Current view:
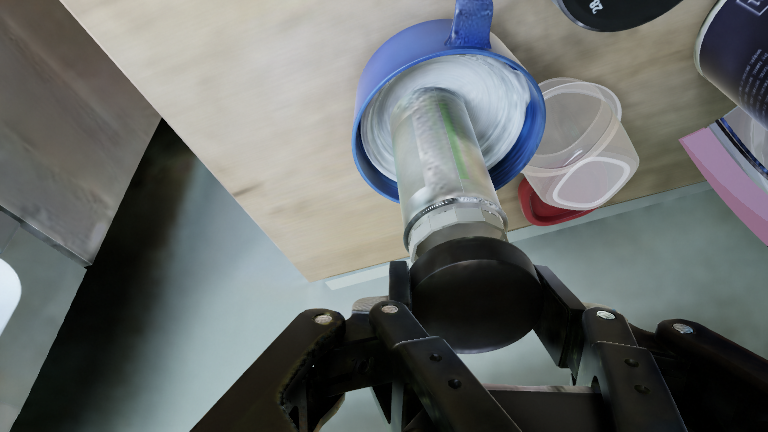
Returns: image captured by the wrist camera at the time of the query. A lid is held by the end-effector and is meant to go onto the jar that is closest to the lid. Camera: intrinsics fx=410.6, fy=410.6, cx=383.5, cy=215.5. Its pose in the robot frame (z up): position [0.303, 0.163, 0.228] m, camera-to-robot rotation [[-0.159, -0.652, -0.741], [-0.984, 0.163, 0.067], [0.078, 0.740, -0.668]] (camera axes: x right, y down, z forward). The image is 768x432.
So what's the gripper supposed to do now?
Tilt the lid's rear end 14° farther from the camera, pivoting on its leading end. Move the lid 12.3 mm farther from the camera. Then push it straight on.

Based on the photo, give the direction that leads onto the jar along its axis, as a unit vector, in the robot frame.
[0.00, 0.00, -1.00]

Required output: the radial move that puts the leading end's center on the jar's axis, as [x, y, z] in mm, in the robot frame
[-12.3, -1.1, 0.0]

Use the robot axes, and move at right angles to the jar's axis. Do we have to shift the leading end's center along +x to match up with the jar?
no

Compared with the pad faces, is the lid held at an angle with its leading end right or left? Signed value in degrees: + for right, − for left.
-1

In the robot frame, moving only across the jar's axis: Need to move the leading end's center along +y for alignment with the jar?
no

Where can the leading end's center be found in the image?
(469, 287)

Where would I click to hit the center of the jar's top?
(459, 252)

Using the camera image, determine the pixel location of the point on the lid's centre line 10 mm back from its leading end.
(473, 307)

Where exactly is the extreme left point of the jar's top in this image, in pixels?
(411, 263)

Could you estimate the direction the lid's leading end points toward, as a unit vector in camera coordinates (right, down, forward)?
[0.01, -0.58, 0.82]

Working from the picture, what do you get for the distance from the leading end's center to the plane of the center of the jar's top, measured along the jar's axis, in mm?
25.4 mm

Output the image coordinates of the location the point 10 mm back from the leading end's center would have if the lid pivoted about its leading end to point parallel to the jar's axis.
(475, 310)

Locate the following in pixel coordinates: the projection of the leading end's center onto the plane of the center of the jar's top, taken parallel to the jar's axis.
(456, 236)
